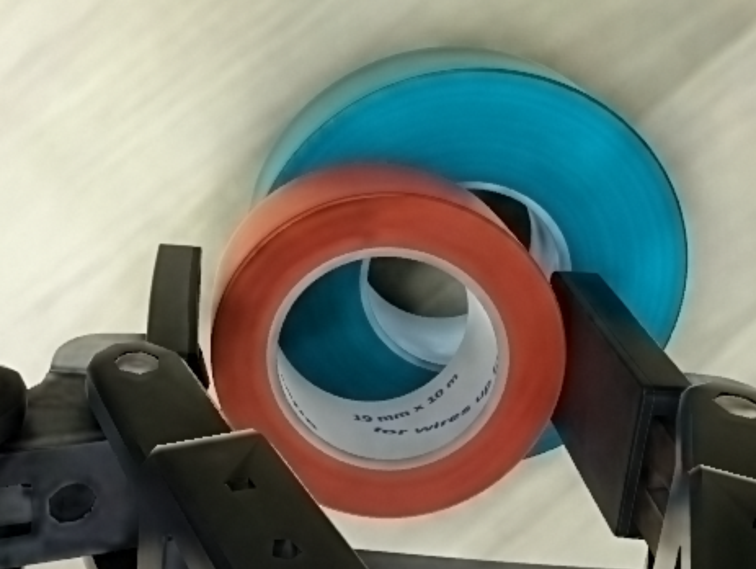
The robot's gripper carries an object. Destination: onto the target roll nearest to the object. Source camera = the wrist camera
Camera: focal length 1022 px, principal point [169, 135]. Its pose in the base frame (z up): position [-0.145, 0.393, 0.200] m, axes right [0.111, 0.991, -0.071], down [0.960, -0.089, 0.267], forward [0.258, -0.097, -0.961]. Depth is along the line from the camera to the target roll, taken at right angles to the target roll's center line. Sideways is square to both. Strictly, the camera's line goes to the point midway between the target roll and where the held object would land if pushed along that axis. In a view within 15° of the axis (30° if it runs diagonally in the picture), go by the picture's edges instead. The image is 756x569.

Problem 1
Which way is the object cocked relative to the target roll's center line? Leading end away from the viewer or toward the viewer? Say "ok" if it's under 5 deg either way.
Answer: ok
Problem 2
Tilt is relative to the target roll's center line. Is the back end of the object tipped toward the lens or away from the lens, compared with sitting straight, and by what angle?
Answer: Toward the lens, 3°
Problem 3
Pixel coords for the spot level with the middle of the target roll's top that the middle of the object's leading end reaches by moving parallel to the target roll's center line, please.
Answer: [367, 305]
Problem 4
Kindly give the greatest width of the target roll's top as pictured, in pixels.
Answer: 444 px
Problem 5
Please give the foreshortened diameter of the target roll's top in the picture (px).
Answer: 399 px
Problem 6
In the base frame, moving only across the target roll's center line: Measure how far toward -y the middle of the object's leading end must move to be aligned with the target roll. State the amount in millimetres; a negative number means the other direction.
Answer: -16.3
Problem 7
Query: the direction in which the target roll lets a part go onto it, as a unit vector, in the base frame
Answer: [0.00, 0.00, -1.00]
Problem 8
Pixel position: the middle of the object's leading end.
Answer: [368, 310]
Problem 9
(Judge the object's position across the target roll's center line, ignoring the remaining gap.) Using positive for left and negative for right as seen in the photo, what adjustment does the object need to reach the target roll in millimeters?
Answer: -16.5 mm
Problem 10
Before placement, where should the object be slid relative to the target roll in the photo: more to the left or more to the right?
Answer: It should be slid more to the right.
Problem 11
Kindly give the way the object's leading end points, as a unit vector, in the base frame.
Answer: [0.06, -0.02, -1.00]
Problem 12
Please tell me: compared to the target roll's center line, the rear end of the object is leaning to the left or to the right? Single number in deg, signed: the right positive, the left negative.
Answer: 2
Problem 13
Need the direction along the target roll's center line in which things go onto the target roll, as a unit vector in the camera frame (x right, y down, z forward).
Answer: [0.07, -0.27, 0.96]
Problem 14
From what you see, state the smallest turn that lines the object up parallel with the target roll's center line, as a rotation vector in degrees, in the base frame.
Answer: [1, 3, 0]
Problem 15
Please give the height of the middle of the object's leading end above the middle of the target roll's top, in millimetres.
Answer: 1.9 mm
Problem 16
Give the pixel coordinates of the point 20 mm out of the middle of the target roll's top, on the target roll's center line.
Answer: [492, 335]
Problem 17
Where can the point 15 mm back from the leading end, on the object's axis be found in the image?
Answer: [381, 346]
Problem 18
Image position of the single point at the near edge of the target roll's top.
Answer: [390, 83]
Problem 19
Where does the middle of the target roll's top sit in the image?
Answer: [464, 281]
